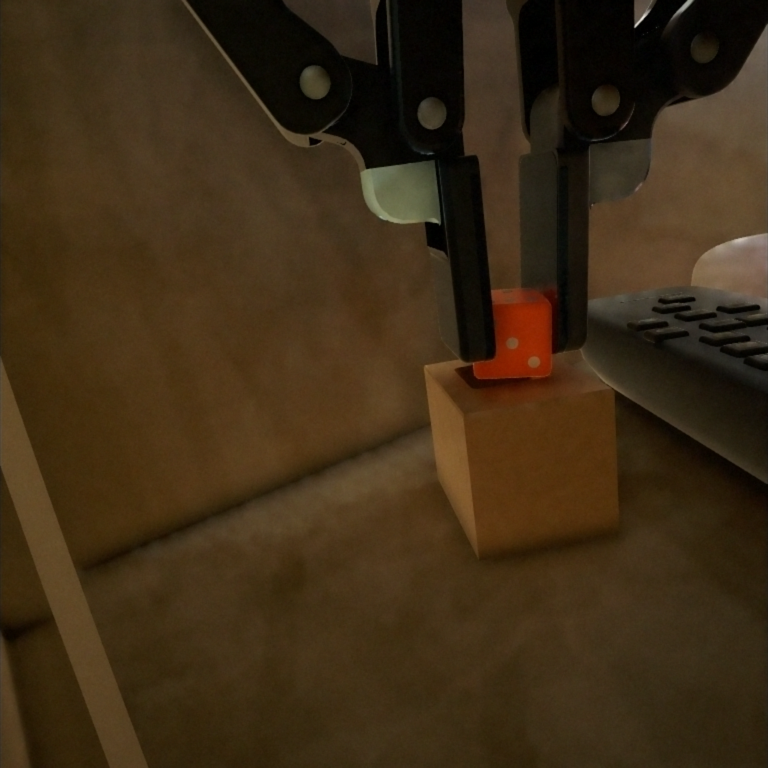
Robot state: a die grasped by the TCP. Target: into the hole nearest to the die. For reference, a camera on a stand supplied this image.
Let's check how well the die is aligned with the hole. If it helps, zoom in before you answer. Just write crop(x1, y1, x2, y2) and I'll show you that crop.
crop(350, 180, 600, 430)
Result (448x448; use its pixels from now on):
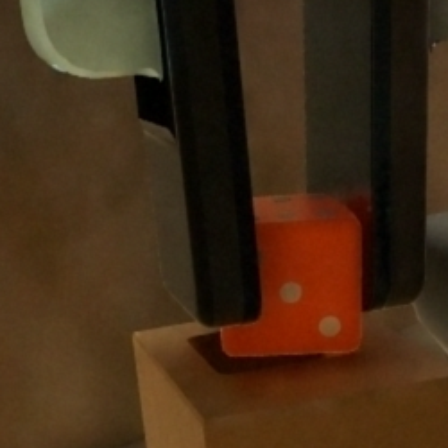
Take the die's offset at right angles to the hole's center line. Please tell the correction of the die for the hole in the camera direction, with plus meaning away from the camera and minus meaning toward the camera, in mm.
+1.1 mm
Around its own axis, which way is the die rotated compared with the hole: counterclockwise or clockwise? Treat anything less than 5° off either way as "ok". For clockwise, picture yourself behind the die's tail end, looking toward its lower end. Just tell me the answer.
Clockwise
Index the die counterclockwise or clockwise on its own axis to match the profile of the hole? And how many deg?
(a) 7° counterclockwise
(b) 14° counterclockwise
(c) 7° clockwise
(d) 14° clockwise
b
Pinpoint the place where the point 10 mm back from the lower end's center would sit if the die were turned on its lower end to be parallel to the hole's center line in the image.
(279, 252)
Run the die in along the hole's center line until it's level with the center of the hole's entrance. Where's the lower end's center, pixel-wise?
(287, 344)
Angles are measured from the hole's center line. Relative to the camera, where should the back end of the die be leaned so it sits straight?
Away from the camera
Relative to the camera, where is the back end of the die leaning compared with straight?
Toward the camera
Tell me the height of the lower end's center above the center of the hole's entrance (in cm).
0.12
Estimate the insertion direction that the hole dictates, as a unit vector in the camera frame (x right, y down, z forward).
[0.14, 0.95, 0.28]
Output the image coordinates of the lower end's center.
(286, 335)
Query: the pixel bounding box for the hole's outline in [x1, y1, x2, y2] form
[183, 314, 373, 376]
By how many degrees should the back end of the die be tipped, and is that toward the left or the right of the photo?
3°, toward the left.
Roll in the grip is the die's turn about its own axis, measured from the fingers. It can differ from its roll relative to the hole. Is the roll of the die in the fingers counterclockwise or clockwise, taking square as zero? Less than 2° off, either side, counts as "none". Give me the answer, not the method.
Clockwise
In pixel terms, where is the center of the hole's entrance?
(272, 343)
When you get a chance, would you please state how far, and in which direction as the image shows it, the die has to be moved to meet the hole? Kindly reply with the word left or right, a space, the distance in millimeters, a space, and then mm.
left 1.7 mm
